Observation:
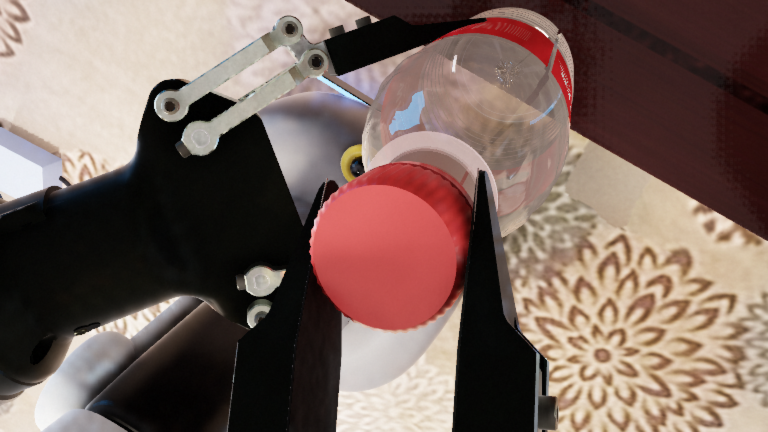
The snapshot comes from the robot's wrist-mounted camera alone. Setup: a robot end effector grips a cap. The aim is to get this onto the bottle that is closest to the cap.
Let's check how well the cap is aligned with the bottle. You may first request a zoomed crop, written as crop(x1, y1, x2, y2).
crop(300, 80, 560, 340)
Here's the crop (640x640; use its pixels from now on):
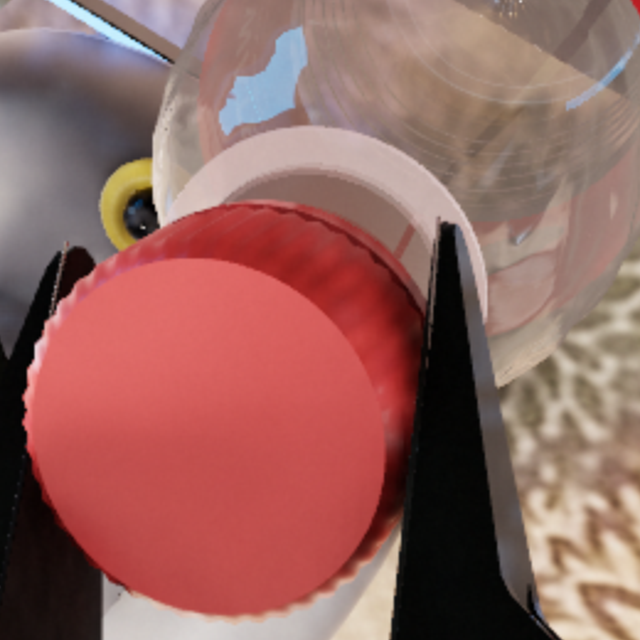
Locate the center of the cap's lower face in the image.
x=267, y=380
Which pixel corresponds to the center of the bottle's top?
x=314, y=296
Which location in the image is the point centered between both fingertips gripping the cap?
x=251, y=237
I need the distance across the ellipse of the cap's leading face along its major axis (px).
366 px
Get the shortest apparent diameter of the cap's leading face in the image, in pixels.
338 px
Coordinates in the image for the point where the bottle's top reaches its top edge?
x=318, y=129
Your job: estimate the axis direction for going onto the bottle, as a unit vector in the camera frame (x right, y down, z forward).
[0.28, -0.36, 0.89]
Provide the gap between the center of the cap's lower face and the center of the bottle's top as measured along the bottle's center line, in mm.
20.9 mm
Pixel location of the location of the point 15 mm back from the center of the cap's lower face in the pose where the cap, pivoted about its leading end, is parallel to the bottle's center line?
x=218, y=457
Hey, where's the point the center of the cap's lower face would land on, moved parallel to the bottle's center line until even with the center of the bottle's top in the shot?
x=322, y=295
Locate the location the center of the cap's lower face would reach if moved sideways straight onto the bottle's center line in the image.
x=258, y=381
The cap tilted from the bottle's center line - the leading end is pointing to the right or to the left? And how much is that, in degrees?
right, 1.8 degrees
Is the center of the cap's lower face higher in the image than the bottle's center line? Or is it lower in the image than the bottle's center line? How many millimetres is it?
higher, 0.2 mm
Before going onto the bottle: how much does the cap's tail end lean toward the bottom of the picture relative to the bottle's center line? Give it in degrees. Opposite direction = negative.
-8.0
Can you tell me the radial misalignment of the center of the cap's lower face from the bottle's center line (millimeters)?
0.8 mm
